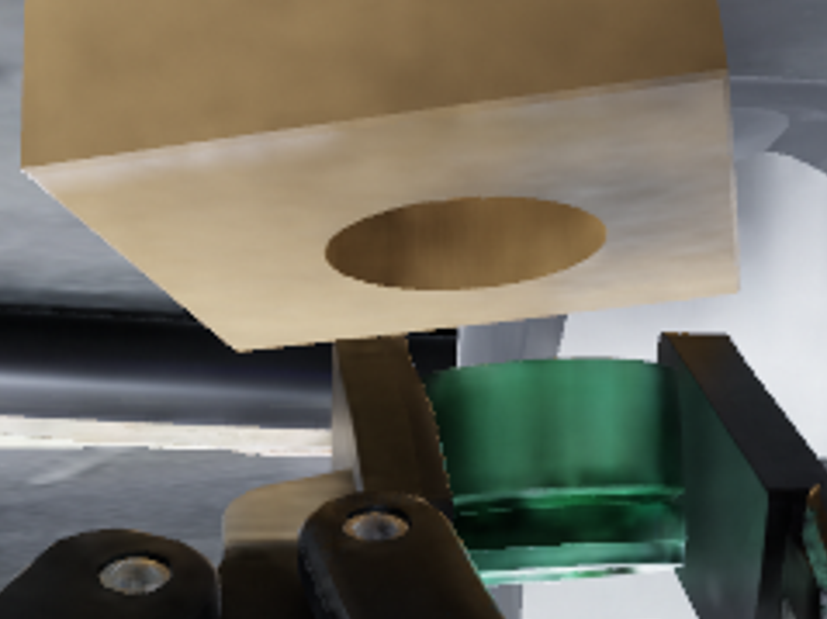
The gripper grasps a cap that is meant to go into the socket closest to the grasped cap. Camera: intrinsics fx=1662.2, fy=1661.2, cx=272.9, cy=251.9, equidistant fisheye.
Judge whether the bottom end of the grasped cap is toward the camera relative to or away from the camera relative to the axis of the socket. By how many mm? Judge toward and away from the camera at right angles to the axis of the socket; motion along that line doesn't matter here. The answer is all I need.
15.7 mm toward
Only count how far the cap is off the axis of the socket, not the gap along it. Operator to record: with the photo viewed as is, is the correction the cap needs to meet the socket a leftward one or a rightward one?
Leftward
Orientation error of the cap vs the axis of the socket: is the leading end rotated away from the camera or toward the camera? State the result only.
toward
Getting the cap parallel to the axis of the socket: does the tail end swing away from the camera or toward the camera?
toward
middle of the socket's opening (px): (466,247)
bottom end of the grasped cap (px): (532,383)
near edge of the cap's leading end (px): (533,356)
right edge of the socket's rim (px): (607,235)
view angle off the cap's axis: 80°
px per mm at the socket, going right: 8.6
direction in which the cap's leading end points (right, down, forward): [-0.03, -0.97, 0.25]
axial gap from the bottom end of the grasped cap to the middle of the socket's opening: 20.8 mm
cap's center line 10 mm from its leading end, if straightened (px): (540,478)
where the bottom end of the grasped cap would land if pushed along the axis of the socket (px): (517,195)
